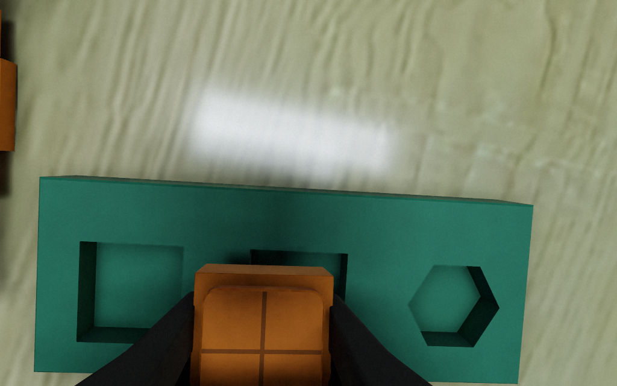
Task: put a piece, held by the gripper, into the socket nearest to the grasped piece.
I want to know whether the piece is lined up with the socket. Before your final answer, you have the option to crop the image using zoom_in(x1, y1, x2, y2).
zoom_in(80, 76, 390, 386)
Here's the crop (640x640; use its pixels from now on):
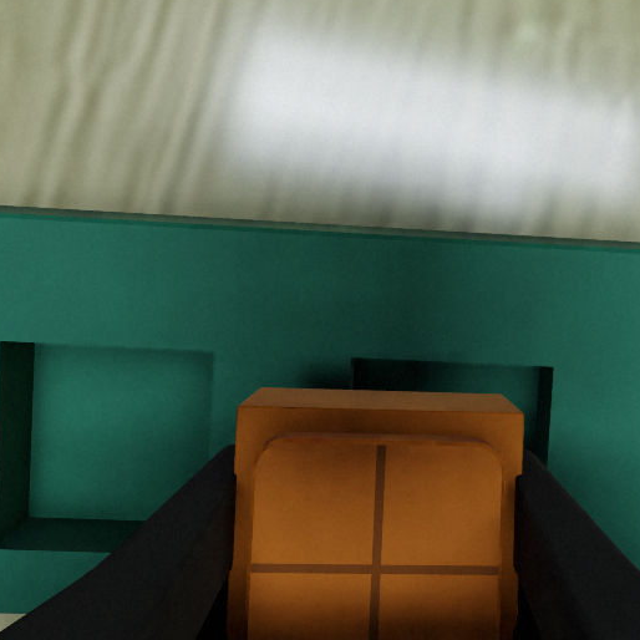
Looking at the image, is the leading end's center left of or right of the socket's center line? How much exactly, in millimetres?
Left, 10.4 mm
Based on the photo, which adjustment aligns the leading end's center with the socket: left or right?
Right
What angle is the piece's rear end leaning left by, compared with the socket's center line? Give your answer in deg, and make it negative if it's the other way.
-2
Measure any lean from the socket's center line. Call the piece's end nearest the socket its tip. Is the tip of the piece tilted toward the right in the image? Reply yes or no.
no
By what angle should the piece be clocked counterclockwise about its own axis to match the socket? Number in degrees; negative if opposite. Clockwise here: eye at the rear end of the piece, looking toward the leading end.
-1
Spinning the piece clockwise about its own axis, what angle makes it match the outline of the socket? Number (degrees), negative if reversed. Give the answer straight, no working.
1
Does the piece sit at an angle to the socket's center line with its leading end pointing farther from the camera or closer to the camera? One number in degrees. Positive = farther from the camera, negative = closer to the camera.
6
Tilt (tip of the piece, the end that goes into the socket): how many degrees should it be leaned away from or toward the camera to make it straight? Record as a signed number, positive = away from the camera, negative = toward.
-6°
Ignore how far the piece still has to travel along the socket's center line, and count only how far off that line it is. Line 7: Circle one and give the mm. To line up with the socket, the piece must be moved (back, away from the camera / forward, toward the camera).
Back, away from the camera, 2.6 mm
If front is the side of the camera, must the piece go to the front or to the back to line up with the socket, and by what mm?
To the back, 2.6 mm.
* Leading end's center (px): x=377, y=514
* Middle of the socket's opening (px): x=447, y=463
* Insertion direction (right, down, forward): [-0.07, -0.06, 1.00]
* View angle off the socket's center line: 17°
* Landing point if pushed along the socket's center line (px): x=381, y=451
